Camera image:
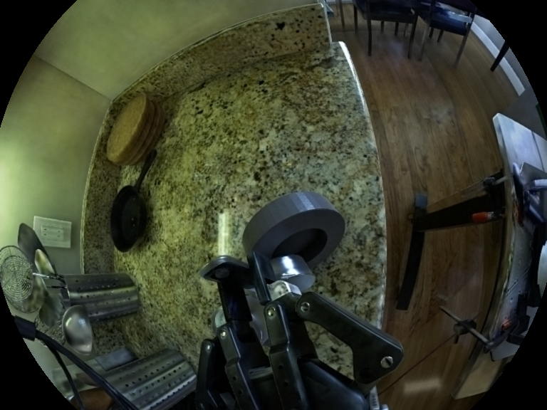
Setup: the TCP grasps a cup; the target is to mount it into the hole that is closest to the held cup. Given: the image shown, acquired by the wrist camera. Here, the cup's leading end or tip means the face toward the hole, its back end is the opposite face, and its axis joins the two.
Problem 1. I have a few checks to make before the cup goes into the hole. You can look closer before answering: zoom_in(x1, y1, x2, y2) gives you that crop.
zoom_in(180, 160, 380, 360)
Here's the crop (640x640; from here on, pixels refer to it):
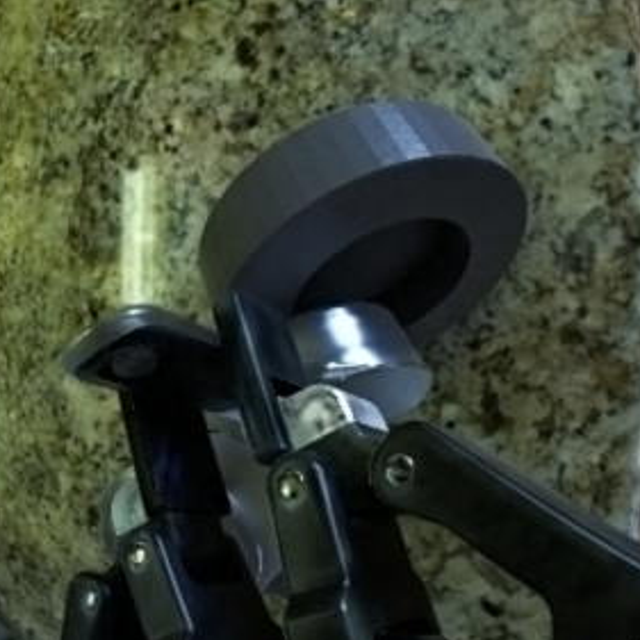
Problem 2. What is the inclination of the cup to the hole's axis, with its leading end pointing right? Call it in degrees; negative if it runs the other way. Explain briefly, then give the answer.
Leading end at (315, 348)
10 mm back along its center line: (326, 374)
If it were straight, that would be at (326, 373)
The difference has a component of 0.5 px left
At about 3.19 px/mm, that's 0.5 / 3.19 = 0.2 mm
Its back end leans asin(0.2 / 10) = 1° that way, so its leading end points right
Final answer: +1
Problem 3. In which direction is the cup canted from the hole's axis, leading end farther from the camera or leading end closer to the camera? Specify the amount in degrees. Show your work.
Leading end at (315, 348)
10 mm back along its center line: (326, 374)
If it were straight, that would be at (326, 373)
The difference has a component of 0.7 px farther from the camera
At about 1.4 px/mm, that's 0.7 / 1.4 = 0.5 mm
Its back end leans asin(0.5 / 10) = 3° that way, so its leading end points closer to the camera
Final answer: 3° closer
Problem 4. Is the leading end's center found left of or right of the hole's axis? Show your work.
Leading end at (315, 348), hole at (385, 289)
Gap along the axis ≈ 4.8 mm
Pushed straight in, it lands at (310, 336)
Its miss has a component of 88.3 px left
Scale that way ≈ 3.12 px/mm
Offset = 88.3 / 3.12 = 28.3 mm
Final answer: Left
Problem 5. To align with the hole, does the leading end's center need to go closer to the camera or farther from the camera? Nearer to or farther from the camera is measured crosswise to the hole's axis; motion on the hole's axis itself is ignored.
Closer
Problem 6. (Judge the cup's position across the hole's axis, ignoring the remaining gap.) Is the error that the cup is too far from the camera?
Yes
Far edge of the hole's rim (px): (399, 330)
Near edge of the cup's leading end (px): (292, 314)
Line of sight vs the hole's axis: 59°
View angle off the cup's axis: 65°
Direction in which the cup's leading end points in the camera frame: [-0.33, -0.65, 0.68]
